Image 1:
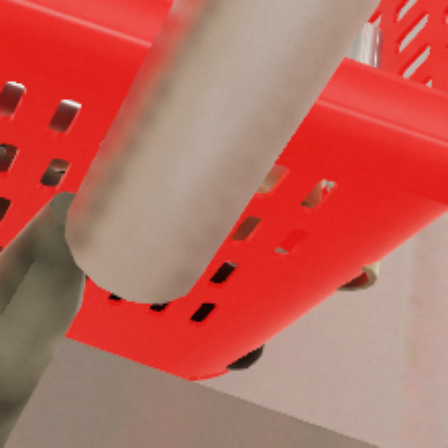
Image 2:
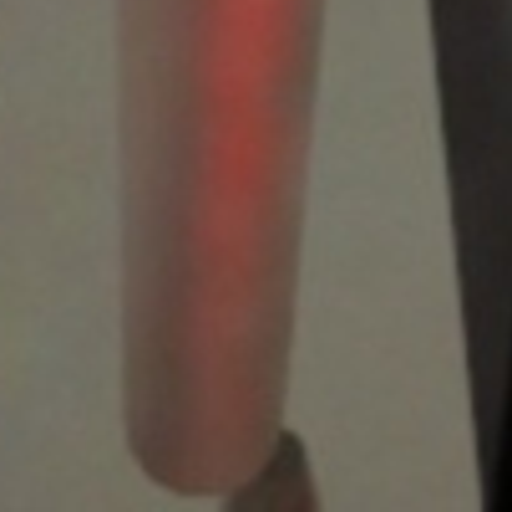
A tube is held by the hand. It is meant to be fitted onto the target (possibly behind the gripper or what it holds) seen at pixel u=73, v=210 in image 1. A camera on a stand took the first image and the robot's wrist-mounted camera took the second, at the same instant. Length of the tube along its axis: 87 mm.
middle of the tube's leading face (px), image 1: (135, 243)
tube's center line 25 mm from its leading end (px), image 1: (254, 38)
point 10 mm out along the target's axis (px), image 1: (110, 135)
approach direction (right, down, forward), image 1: [-0.44, 0.50, 0.75]
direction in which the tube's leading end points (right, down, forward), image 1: [-0.44, 0.51, 0.74]
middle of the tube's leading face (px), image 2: (204, 414)
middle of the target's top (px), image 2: (278, 453)
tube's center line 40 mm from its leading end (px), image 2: (217, 93)
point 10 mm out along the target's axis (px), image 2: (285, 386)
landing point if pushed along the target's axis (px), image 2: (203, 427)
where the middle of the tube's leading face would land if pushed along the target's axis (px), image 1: (127, 257)
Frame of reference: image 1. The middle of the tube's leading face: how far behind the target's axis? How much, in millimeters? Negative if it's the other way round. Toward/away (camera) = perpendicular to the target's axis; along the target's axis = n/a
-2
